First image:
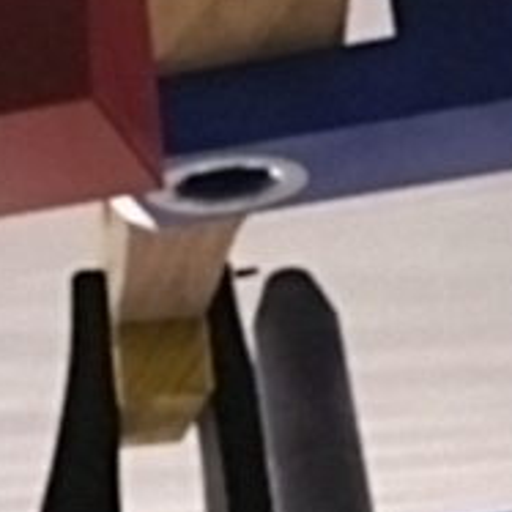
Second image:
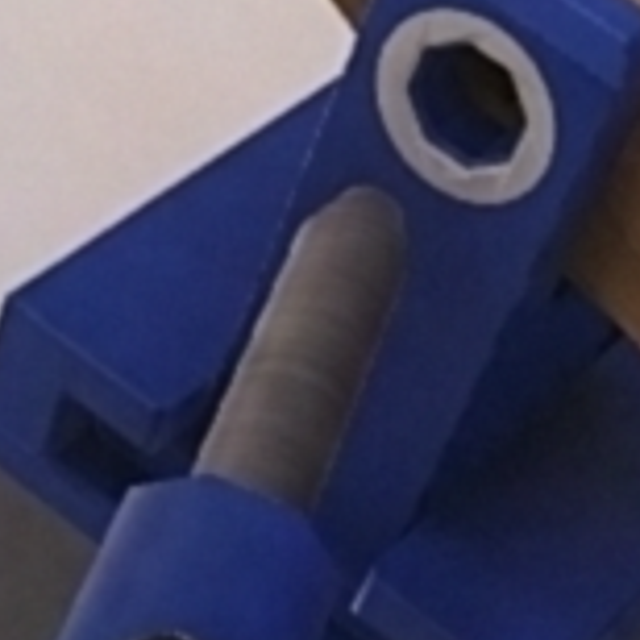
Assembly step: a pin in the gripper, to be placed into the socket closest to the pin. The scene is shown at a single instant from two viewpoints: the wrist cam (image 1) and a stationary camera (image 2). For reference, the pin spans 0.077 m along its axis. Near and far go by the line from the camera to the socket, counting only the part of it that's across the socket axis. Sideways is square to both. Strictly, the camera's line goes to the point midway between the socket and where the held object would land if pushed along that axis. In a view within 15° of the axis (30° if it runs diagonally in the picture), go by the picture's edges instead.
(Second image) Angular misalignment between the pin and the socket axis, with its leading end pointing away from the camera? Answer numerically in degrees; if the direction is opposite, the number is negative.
5
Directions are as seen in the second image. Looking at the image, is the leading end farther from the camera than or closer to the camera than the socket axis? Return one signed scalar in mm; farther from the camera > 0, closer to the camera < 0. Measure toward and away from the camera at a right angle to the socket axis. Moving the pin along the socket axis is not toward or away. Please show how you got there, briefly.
The second image: leading end at x=372, y=209, socket at x=464, y=106
The first image: leading end at x=288, y=278, socket at x=226, y=185
Let g be the gap along the axis, d the offset away from the second image's camera, and s the offset downward in the second image
s ≈ 2.0 mm
In the second image it looks 9.5 mm out along the axis: 0.65 g + 0.76 d - 0.01 s = 9.5
In the first image it looks 9.0 mm out along the axis: 0.94 g + 0.08 d - 0.32 s = 9.0
Solving: g = 9.9 mm, d = 4.1 mm
Answer: 4.1
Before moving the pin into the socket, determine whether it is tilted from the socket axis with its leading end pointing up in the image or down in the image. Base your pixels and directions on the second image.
Up
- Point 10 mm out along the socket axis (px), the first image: x=239, y=288
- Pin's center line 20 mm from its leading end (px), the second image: x=291, y=401
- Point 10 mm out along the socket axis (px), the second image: x=388, y=161
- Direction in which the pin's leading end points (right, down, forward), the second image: [0.22, -0.61, 0.76]
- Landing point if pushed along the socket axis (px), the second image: x=447, y=154
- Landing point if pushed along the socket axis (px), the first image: x=273, y=176
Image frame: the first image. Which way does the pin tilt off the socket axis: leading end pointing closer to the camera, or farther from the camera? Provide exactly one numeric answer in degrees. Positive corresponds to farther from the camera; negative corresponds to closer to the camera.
21
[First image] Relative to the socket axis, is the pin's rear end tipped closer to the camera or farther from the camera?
Closer
